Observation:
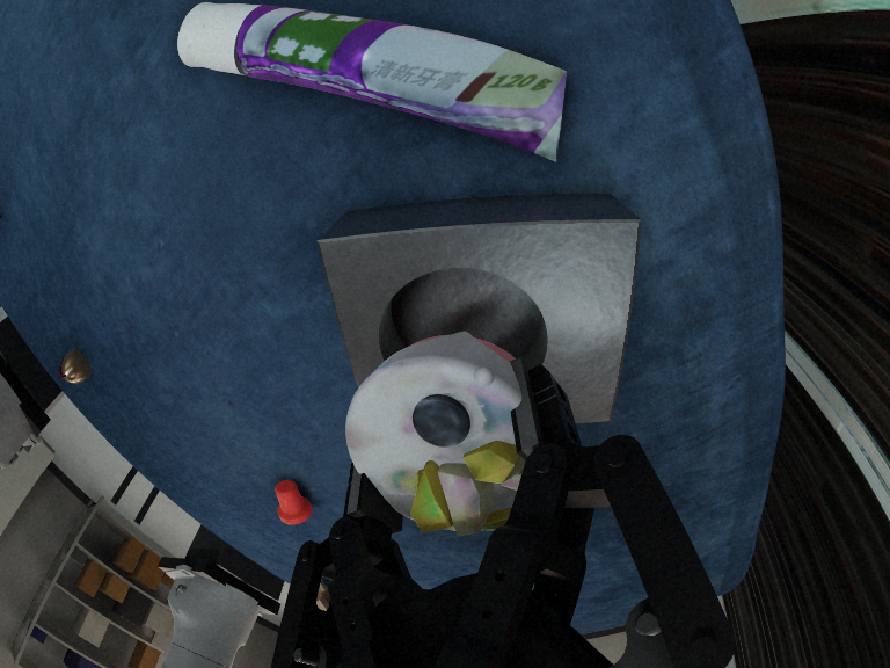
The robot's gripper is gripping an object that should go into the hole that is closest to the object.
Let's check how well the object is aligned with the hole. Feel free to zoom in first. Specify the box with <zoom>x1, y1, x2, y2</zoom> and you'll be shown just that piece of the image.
<zoom>250, 220, 640, 610</zoom>
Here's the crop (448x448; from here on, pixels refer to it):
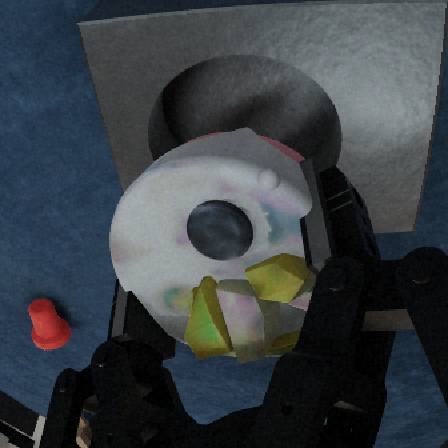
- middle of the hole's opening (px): (244, 144)
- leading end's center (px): (240, 224)
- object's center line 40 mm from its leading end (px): (207, 295)
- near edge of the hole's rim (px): (251, 54)
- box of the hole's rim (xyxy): [148, 54, 342, 215]
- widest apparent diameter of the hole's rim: 194 px
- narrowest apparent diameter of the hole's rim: 160 px
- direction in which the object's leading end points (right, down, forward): [0.25, -0.30, 0.92]
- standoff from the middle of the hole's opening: 25.6 mm
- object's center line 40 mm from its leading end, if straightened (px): (231, 322)
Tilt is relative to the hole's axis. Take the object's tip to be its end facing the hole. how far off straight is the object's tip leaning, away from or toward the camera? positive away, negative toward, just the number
+14.4°
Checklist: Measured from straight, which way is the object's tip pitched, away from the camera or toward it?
The tip is pitched 14.4° away from the camera.
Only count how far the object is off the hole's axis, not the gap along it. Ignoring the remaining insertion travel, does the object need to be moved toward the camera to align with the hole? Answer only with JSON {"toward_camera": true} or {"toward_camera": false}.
{"toward_camera": true}
